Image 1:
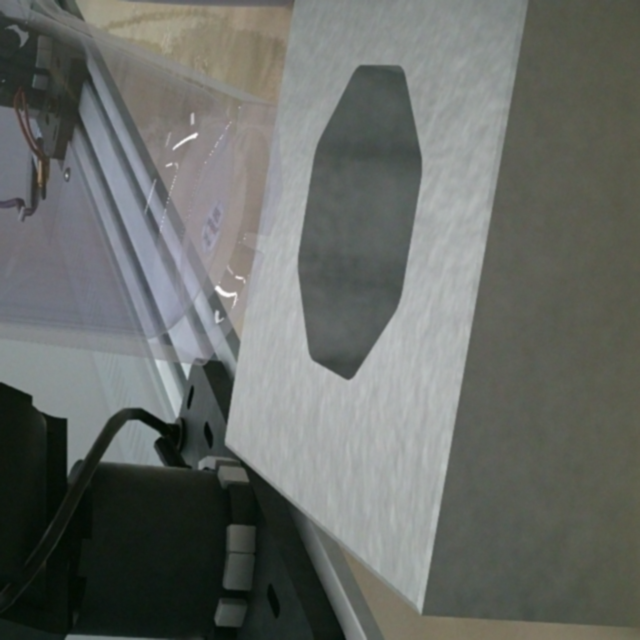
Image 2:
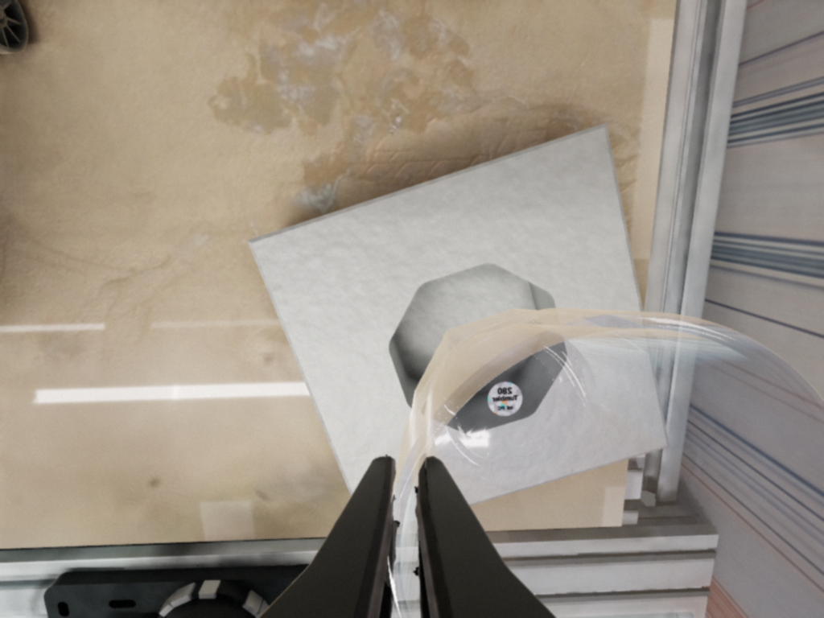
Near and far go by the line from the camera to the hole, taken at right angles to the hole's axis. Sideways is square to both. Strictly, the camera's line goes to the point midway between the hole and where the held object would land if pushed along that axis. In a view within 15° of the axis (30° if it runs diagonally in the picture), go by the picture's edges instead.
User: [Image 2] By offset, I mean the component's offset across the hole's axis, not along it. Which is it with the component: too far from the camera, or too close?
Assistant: Too far from the camera, 6.9 mm.
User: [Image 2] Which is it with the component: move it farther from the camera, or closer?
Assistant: Move it closer to the camera, 6.9 mm.
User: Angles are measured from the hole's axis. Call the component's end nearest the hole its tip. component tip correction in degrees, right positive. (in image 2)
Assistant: 3.8
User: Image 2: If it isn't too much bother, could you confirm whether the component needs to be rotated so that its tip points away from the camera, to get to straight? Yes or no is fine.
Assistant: No
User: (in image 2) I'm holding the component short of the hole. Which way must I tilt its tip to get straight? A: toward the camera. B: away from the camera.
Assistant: A
